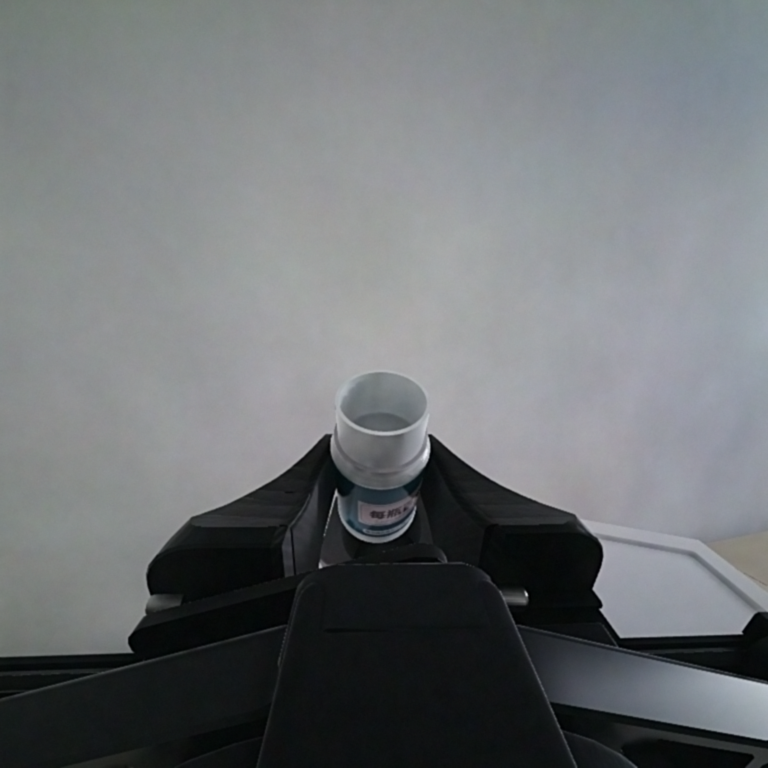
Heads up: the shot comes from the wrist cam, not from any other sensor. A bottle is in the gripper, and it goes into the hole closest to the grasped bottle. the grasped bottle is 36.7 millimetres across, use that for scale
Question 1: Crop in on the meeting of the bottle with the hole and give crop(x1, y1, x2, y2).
crop(130, 370, 500, 740)
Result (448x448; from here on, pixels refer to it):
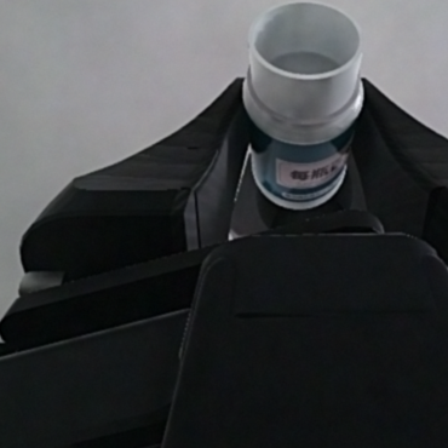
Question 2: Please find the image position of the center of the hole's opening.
(304, 188)
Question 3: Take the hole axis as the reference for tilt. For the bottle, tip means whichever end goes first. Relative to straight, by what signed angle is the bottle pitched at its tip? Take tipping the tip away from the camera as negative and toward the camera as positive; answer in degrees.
-10°
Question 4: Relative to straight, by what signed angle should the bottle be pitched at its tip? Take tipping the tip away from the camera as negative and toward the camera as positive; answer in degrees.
+10°
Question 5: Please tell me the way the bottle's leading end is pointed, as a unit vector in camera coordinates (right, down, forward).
[-0.05, 0.78, 0.63]
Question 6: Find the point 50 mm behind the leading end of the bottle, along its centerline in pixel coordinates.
(303, 79)
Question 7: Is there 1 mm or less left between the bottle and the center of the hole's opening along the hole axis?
No
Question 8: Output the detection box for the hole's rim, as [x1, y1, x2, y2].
[255, 146, 353, 241]
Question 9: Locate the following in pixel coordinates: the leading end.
(299, 161)
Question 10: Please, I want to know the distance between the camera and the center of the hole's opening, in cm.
15.7 cm
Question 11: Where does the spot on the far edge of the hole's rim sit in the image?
(297, 147)
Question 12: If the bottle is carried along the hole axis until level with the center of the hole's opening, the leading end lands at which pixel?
(303, 188)
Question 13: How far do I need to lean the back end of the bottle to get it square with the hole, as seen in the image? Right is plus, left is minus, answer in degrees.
-6°
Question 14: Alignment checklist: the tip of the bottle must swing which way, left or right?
right
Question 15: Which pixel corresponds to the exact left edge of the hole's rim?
(255, 197)
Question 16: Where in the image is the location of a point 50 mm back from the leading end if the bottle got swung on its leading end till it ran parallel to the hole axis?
(284, 62)
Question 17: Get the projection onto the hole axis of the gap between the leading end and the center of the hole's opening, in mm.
18.8 mm
